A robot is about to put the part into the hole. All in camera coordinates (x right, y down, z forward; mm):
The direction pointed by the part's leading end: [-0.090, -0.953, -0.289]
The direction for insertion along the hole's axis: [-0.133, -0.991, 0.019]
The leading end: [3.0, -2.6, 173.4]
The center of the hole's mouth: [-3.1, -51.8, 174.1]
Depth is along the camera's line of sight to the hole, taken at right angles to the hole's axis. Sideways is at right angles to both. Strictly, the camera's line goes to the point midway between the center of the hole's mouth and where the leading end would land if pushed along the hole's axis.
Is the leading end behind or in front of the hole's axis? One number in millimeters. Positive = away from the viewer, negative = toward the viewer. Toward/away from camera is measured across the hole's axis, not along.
0.3
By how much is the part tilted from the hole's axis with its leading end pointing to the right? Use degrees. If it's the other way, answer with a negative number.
2
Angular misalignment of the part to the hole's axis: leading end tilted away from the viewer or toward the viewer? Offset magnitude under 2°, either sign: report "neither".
Toward
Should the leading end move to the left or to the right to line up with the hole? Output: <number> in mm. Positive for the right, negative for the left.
0.5
